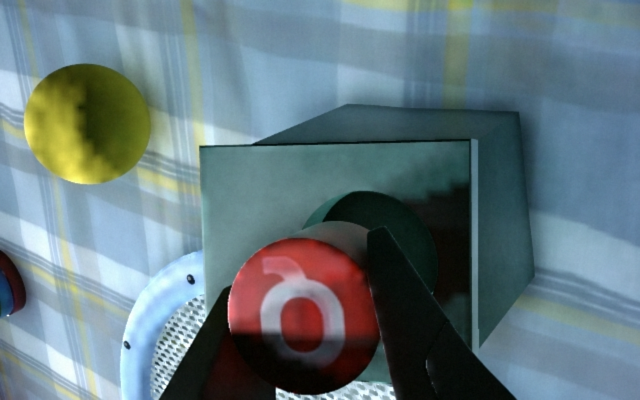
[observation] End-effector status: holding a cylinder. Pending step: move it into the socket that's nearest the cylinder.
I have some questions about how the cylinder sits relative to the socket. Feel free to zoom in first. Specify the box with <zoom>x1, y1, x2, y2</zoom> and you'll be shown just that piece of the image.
<zoom>160, 60, 500, 400</zoom>
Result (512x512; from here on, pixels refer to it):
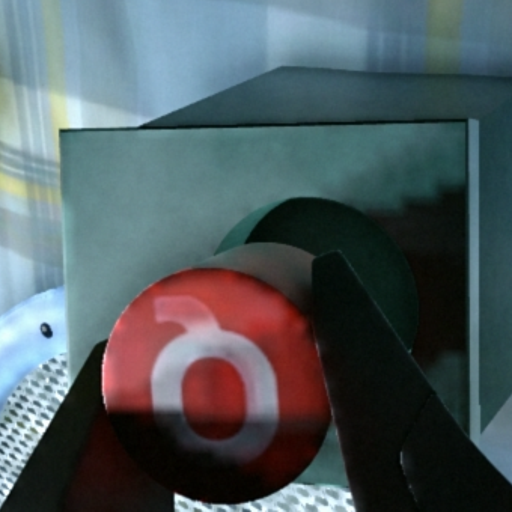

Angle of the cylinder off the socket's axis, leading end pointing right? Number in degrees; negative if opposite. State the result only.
0

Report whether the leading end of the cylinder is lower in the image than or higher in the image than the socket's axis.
Lower

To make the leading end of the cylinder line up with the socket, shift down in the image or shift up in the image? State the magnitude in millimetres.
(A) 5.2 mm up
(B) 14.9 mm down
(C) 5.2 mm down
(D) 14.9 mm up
A

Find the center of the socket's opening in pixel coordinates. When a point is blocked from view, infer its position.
[307, 306]

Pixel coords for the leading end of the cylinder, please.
[269, 339]

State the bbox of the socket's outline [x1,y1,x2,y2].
[203, 197, 418, 414]

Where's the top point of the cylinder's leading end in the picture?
[269, 241]

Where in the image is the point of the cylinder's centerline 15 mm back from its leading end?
[242, 362]

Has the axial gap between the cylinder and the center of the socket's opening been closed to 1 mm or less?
Yes

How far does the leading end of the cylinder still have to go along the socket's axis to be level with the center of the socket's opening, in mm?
0.7 mm

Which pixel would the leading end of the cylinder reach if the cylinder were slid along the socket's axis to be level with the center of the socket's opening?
[270, 338]

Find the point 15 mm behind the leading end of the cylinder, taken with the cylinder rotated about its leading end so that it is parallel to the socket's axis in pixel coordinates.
[241, 362]
